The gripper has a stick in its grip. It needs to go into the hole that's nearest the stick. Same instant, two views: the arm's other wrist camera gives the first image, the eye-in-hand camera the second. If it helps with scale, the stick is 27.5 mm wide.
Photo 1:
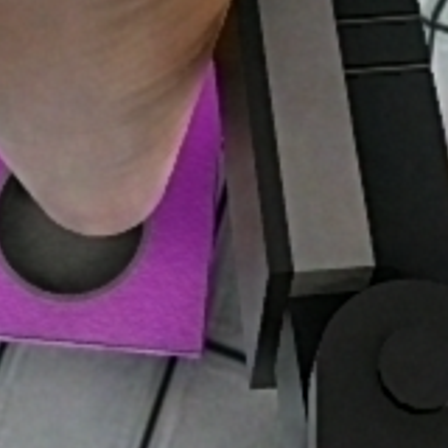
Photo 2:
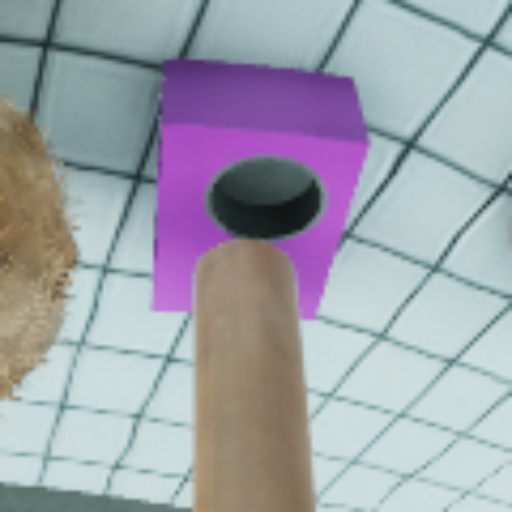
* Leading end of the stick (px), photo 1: x=98, y=165
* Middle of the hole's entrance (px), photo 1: x=69, y=218
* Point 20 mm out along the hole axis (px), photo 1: x=65, y=208
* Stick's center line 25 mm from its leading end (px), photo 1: x=96, y=153
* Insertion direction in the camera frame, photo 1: [-0.03, 0.23, 0.97]
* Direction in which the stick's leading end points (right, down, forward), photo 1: [-0.03, 0.18, 0.98]
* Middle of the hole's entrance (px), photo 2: x=266, y=200
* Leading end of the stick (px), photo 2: x=244, y=273
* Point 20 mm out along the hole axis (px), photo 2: x=269, y=245
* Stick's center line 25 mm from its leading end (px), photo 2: x=247, y=335
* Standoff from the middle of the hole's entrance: 24 mm
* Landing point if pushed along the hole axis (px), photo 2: x=241, y=219
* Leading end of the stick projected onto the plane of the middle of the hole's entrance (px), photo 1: x=100, y=181
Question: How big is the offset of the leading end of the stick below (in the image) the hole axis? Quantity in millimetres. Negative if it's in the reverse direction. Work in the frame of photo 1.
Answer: -8
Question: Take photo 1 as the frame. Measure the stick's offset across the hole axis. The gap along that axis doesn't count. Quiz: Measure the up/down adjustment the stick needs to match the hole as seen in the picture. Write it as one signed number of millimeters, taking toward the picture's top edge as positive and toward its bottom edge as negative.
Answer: -8 mm
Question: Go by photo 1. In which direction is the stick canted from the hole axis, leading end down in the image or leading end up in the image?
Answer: Up
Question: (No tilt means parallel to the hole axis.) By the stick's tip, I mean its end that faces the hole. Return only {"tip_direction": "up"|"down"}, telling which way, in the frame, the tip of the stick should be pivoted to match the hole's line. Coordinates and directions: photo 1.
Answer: {"tip_direction": "down"}
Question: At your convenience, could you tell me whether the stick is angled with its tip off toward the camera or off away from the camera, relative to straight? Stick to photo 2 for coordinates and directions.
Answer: Away
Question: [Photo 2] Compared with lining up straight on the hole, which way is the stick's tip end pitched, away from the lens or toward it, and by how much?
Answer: Away from the lens, 3°
